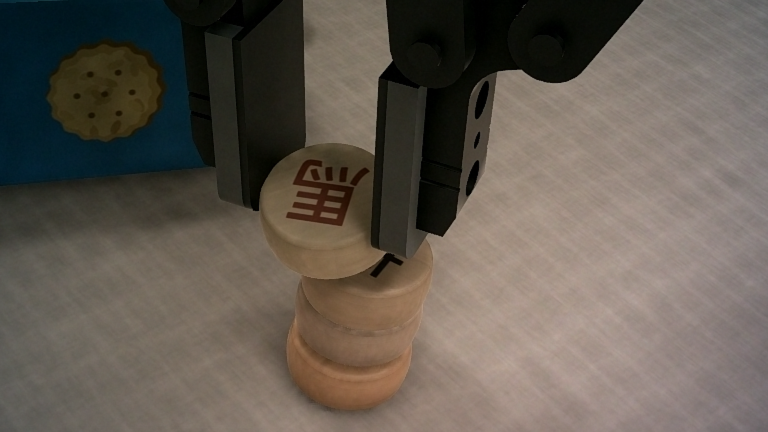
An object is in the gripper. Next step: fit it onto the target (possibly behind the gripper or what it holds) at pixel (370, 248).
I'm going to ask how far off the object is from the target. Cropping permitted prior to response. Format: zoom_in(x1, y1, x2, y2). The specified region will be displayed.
zoom_in(90, 40, 480, 430)
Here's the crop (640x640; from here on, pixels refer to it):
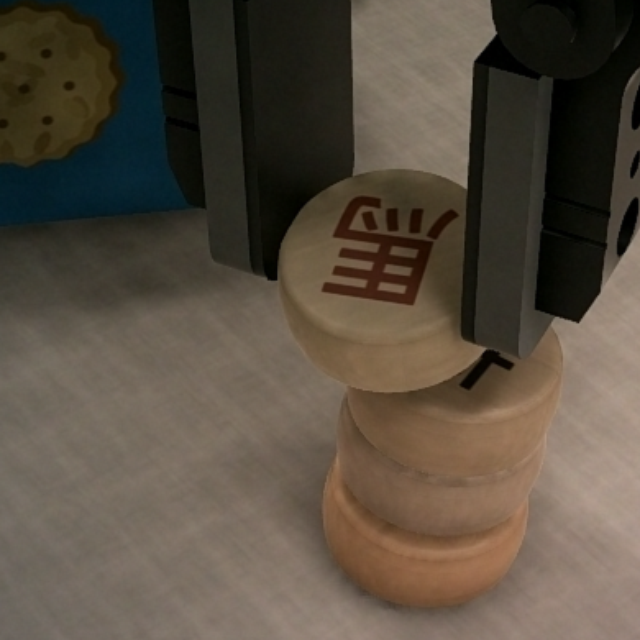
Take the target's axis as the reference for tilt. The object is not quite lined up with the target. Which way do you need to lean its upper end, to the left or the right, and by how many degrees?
To the right, 11.0°
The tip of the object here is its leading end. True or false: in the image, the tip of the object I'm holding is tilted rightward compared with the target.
True
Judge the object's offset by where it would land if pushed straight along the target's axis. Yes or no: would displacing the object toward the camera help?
No
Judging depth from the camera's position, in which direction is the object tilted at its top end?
Toward the camera's position
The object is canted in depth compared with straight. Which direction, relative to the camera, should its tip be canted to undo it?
Toward the camera
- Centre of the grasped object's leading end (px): (397, 307)
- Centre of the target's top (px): (460, 341)
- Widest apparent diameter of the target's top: 210 px
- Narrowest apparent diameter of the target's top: 142 px
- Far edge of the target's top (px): (471, 272)
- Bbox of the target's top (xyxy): [355, 271, 564, 417]
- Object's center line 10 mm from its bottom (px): (388, 251)
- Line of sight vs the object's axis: 37.8°
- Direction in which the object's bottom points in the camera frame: [0.06, 0.61, 0.79]
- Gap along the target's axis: 0.54 cm
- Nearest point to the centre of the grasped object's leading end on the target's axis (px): (467, 307)
